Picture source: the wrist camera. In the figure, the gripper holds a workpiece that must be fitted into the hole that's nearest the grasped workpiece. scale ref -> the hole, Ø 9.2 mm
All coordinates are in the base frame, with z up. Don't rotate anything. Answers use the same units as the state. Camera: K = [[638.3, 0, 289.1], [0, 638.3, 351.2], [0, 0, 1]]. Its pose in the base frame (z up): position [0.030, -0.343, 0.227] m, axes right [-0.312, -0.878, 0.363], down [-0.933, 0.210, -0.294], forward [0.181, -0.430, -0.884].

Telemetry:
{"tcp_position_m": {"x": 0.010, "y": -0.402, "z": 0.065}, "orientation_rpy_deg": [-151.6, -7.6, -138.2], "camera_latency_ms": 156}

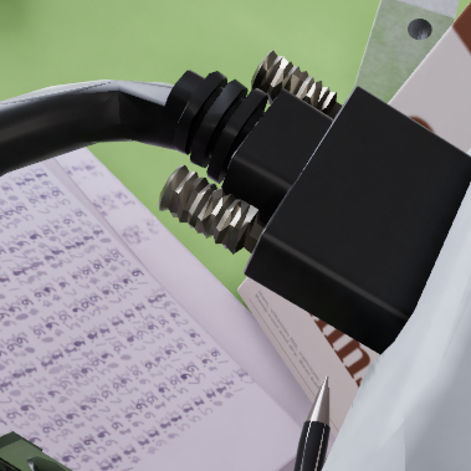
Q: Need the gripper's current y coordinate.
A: -0.402 m
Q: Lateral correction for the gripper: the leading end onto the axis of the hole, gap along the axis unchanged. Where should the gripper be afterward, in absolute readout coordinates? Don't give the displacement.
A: {"x": 0.009, "y": -0.403, "z": 0.067}
